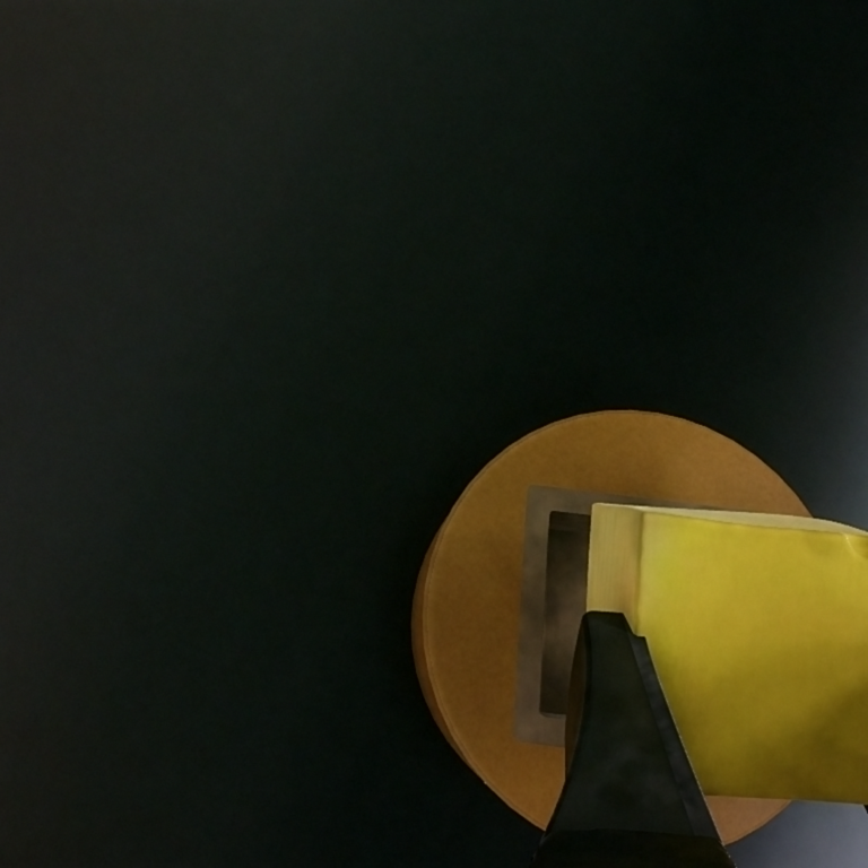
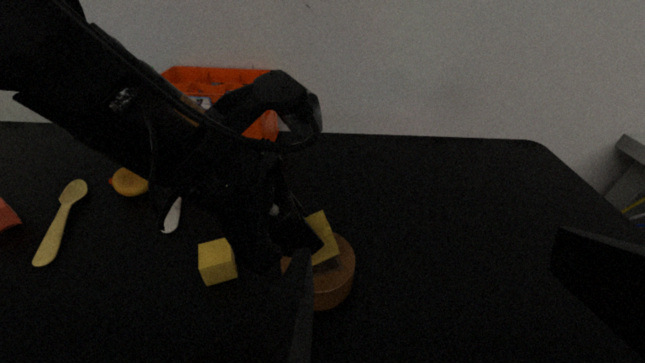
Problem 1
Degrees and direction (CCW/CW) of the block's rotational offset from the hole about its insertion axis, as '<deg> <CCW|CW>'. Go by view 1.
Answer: 2 CCW
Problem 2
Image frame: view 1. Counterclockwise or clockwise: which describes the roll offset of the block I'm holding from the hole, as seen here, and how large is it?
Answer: Counterclockwise, 2°.
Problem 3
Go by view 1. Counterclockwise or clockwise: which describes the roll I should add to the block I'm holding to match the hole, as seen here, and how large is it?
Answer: Clockwise, 2°.
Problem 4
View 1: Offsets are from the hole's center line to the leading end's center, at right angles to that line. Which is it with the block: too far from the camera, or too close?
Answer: Too far from the camera, 2.3 mm.
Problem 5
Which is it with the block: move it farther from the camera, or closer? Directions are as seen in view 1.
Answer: Move it closer to the camera, 2.3 mm.
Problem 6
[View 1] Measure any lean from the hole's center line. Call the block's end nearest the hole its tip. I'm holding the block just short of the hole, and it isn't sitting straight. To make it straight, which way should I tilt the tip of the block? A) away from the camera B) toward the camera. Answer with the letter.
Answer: B
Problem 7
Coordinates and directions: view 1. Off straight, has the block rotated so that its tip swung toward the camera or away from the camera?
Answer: Away from the camera
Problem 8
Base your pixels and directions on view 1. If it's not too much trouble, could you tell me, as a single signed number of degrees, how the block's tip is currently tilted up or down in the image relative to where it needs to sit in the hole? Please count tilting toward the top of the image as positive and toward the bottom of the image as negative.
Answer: +12°
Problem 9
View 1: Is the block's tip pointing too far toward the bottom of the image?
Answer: No
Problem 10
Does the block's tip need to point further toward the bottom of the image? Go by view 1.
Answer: Yes
